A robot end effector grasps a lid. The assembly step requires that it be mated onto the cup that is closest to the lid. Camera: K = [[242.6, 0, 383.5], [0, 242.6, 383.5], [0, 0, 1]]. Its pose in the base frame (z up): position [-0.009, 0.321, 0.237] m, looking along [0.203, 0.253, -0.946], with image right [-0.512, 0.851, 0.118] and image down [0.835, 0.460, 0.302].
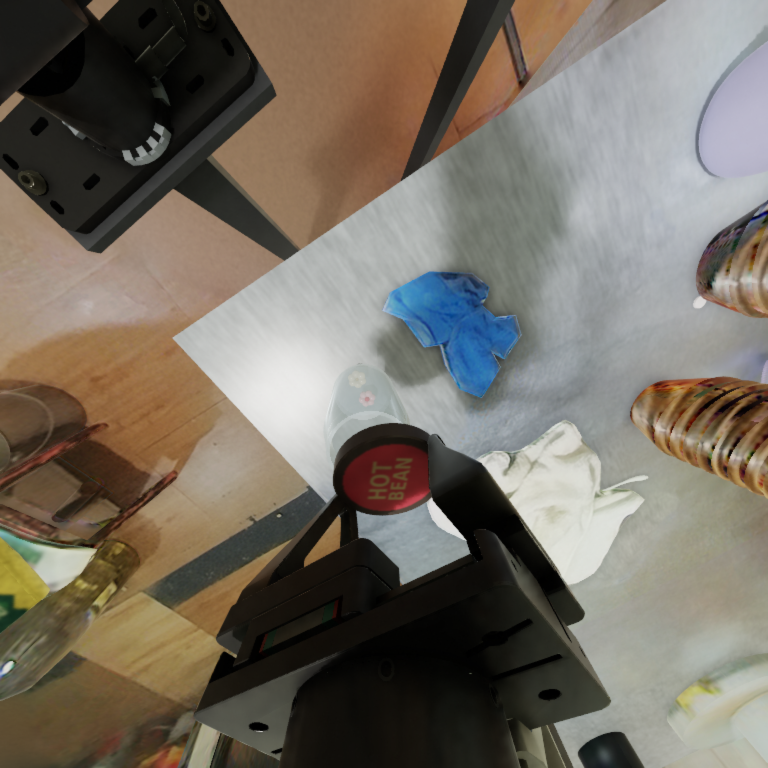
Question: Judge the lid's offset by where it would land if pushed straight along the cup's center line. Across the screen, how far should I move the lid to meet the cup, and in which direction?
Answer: 10.8 mm to the left
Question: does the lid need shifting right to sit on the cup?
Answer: no
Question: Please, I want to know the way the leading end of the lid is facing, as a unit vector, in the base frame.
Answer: [-0.16, -0.09, -0.98]
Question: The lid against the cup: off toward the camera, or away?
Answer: away
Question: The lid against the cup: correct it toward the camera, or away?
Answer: toward the camera
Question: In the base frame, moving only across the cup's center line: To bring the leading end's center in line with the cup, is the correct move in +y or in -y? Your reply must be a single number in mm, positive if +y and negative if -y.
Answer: -12.9
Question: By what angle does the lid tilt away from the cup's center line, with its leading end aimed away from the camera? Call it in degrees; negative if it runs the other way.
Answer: -10
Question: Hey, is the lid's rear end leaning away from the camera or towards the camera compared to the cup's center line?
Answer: Away
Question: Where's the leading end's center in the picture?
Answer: (388, 466)
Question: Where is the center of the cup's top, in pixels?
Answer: (369, 450)
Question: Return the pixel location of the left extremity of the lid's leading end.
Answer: (335, 474)
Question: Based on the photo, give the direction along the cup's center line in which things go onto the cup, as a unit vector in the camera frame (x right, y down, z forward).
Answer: [-0.12, -0.30, 0.95]
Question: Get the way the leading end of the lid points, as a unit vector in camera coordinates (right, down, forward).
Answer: [-0.11, -0.47, 0.88]
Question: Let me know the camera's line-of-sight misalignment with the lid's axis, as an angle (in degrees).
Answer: 47°
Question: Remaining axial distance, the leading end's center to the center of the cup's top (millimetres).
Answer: 11.3 mm
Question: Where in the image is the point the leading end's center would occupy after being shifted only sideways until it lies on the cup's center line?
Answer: (370, 460)
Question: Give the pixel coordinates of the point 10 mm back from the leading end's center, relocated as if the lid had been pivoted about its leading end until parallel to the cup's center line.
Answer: (390, 476)
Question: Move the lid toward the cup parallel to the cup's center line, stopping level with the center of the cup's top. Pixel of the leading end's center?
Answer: (386, 456)
